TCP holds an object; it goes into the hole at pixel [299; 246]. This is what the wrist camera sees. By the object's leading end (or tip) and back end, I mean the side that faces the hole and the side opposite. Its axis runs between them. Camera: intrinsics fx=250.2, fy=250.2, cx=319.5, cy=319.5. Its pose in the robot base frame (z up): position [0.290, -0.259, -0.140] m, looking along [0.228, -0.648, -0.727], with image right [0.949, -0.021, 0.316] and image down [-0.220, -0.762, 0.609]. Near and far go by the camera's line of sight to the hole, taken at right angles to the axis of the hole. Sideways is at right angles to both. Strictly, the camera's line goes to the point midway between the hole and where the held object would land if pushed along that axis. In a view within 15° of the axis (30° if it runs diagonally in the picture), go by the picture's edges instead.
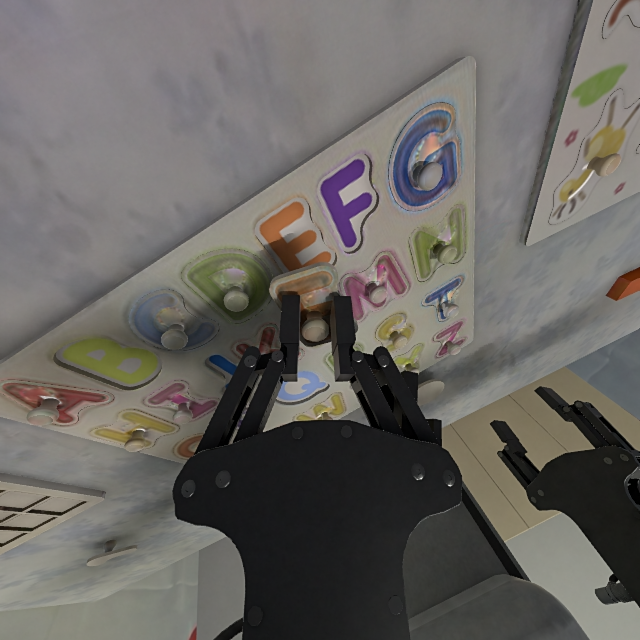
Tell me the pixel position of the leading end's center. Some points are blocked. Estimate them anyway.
[317, 307]

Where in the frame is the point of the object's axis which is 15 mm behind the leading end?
[318, 330]

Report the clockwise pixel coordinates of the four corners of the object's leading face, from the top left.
[264, 280], [332, 256], [359, 329], [305, 345]

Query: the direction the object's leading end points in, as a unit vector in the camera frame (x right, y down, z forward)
[-0.05, -0.69, 0.73]

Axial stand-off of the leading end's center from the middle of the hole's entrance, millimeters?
35.6 mm

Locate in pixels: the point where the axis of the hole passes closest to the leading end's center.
[320, 279]

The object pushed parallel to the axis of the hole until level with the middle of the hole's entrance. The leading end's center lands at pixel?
[298, 272]

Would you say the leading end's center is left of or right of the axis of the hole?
left

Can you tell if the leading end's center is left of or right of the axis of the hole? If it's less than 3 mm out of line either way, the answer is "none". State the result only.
left

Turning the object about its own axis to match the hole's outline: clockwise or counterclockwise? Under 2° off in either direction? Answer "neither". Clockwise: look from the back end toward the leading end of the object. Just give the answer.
counterclockwise

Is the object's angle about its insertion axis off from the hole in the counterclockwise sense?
No.

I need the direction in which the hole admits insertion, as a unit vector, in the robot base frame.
[0.00, 0.00, -1.00]

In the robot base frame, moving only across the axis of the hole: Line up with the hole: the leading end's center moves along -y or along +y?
+y

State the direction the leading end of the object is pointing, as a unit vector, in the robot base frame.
[0.27, 0.05, -0.96]

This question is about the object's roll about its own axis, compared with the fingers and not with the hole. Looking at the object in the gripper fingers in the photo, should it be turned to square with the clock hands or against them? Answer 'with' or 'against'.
with

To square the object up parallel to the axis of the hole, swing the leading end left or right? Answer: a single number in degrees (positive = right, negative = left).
-15.4

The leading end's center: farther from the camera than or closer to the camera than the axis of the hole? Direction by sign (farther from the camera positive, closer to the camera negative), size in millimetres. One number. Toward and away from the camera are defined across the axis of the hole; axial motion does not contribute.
13.0

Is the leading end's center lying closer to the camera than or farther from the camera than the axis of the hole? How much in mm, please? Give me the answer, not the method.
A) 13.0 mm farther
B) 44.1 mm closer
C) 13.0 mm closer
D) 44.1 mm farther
A
